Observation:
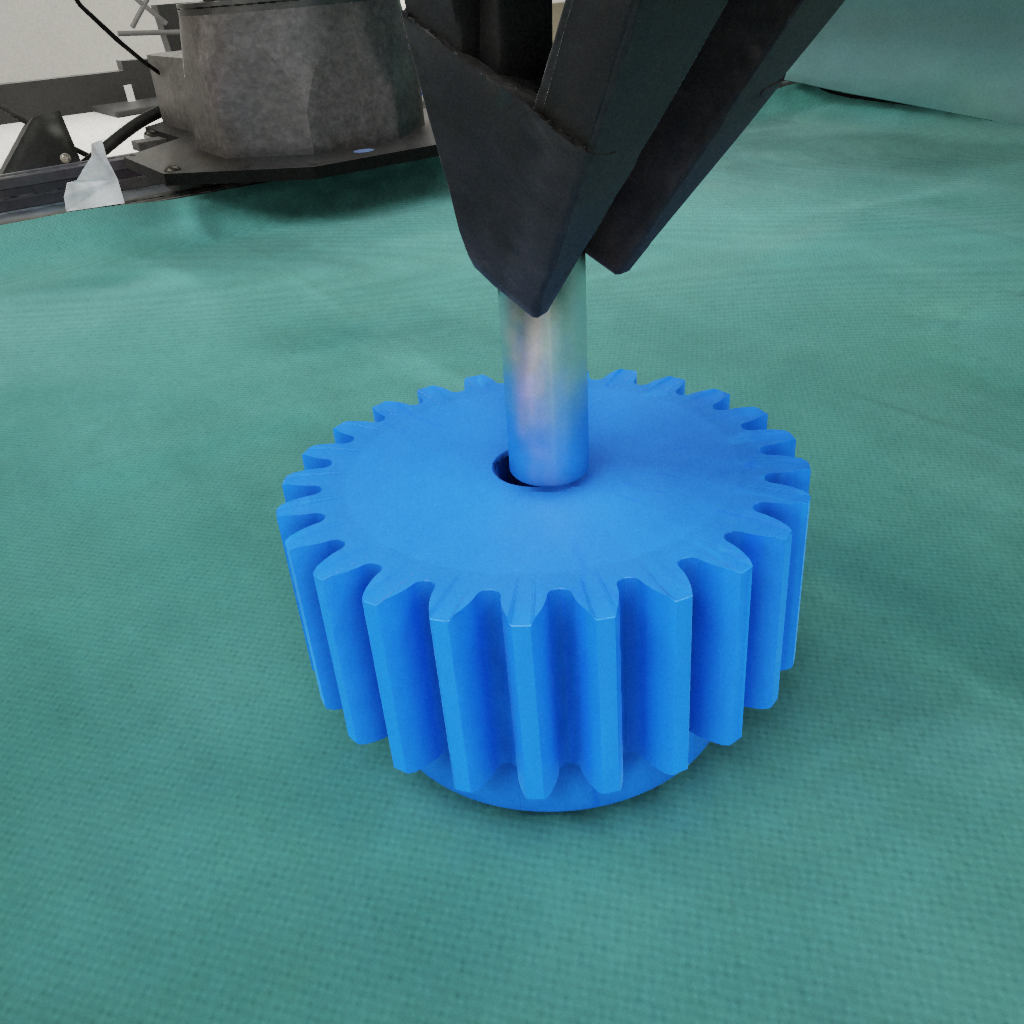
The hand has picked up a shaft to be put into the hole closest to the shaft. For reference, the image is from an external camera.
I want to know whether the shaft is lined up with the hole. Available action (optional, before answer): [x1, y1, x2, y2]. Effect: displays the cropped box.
[400, 340, 700, 640]
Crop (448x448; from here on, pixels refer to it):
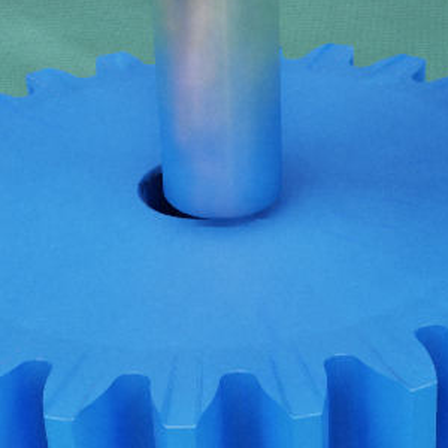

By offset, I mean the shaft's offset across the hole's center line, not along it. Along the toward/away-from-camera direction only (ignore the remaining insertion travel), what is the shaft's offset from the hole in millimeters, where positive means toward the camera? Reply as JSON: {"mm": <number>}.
{"mm": 3.7}
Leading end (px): (223, 192)
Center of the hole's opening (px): (208, 184)
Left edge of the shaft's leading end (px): (163, 195)
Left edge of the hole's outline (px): (142, 189)
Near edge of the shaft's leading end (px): (225, 221)
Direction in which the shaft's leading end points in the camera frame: [0.06, 0.86, 0.52]
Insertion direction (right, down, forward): [0.08, 0.86, 0.50]
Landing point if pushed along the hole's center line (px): (223, 200)
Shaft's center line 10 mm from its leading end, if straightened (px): (217, 101)
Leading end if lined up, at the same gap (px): (207, 176)
